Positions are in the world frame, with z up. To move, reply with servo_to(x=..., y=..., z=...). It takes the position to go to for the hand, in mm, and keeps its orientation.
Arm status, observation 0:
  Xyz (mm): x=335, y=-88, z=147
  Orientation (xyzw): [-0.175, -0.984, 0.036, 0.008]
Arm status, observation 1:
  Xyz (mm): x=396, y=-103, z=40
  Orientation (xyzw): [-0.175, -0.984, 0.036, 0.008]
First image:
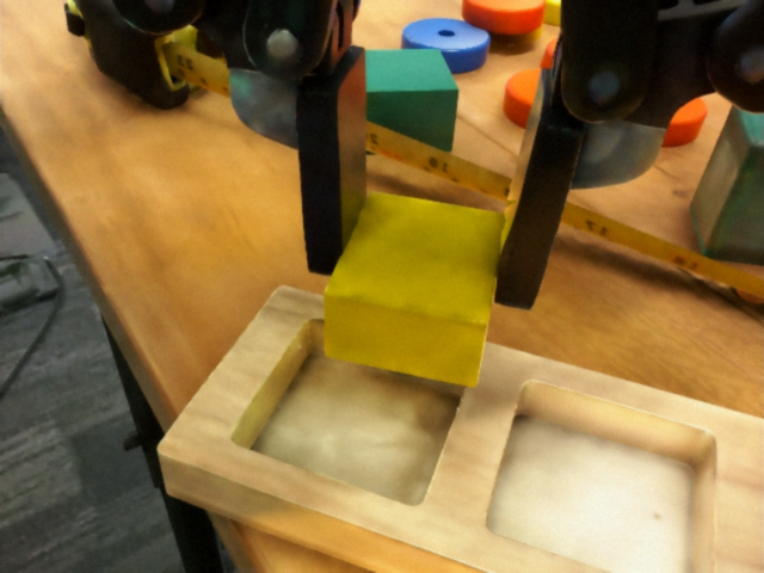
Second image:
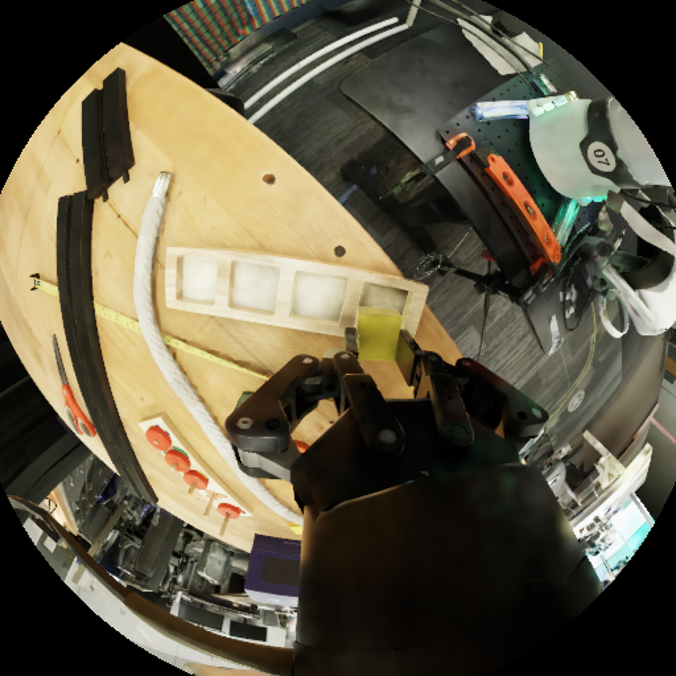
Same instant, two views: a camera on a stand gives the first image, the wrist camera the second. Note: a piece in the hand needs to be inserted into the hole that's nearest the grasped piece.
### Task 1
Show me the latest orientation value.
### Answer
[-0.175, -0.984, 0.036, 0.008]
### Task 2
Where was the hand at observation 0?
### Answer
x=335, y=-88, z=147
